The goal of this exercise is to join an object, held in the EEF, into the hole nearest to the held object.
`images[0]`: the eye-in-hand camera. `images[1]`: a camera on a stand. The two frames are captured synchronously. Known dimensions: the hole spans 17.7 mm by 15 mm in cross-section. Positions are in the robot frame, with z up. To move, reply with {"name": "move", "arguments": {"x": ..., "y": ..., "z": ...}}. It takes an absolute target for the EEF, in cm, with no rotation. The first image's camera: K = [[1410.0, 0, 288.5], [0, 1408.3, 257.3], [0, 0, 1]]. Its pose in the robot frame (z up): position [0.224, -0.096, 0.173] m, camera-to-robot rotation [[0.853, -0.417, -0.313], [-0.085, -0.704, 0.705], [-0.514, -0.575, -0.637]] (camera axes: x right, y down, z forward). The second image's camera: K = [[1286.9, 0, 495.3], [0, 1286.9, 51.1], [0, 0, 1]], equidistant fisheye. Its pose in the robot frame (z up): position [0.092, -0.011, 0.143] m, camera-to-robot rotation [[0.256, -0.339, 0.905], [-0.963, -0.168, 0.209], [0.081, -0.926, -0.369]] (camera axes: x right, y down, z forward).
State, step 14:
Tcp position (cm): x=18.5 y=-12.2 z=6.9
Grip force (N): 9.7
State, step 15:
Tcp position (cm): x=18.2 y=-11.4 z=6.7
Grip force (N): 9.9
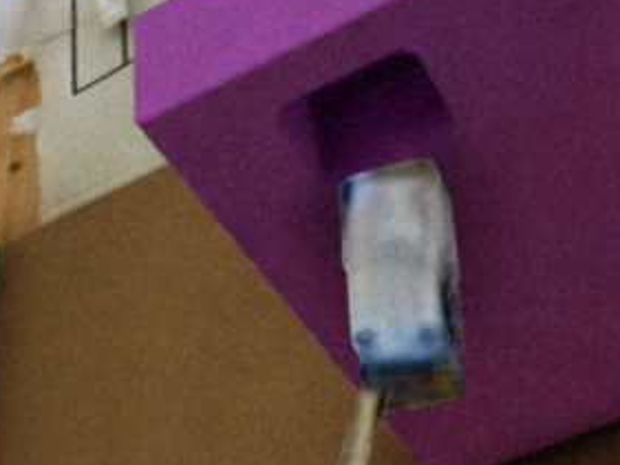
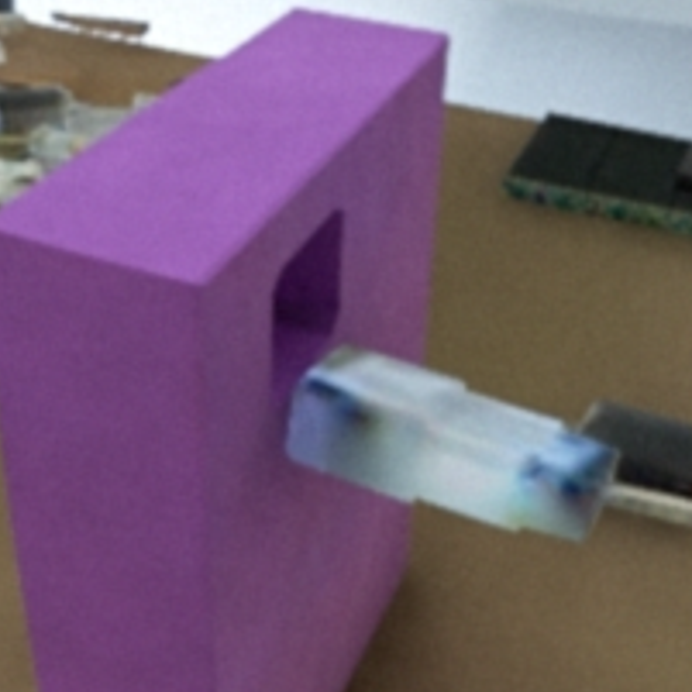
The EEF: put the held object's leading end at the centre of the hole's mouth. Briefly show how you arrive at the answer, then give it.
Now at x=18.2 y=-11.4 z=6.7
Move by x=0.2 y=0.1 z=0.9
x: 18.2 + 0.2 = 18.4
y: -11.4 + 0.1 = -11.3
z: 6.7 + 0.9 = 7.6
Answer: {"name": "move", "arguments": {"x": 18.4, "y": -11.3, "z": 7.6}}
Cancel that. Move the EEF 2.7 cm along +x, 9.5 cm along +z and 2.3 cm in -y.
{"name": "move", "arguments": {"x": 20.9, "y": -13.7, "z": 16.2}}
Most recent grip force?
9.9 N
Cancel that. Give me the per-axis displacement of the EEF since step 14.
x=-0.3 y=0.8 z=-0.2
